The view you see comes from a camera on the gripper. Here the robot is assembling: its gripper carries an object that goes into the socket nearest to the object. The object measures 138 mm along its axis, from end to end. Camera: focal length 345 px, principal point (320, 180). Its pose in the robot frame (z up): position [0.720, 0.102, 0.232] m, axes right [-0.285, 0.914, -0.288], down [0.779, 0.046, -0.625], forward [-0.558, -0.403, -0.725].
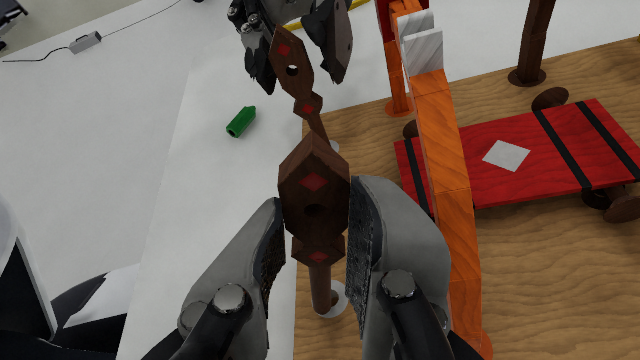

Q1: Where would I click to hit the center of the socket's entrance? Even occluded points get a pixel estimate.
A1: (329, 298)
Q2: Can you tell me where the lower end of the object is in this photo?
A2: (322, 307)
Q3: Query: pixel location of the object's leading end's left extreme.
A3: (314, 307)
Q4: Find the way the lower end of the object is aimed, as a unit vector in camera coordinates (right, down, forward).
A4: [0.03, 0.65, 0.76]
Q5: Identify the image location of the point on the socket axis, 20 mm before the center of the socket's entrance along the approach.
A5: (320, 285)
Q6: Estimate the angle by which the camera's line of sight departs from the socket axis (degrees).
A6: 26
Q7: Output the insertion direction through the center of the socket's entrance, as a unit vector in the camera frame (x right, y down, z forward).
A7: [0.29, 0.62, 0.73]
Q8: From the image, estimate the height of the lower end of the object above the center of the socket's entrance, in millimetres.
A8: 3.4
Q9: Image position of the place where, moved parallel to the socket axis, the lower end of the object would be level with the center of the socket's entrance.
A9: (323, 309)
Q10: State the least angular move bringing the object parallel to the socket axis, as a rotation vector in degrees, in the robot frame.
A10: [15, 4, 0]
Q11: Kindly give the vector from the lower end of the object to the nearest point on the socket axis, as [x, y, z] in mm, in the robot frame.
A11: [-7.6, 1.9, 0.0]
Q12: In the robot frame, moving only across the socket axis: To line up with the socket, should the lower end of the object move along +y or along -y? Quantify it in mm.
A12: 1.9 mm +y
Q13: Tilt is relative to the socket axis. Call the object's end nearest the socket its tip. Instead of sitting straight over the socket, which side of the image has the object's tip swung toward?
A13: Left
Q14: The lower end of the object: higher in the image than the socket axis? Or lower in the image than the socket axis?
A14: lower
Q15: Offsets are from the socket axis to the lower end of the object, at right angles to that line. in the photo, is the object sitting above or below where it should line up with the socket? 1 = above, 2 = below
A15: 2
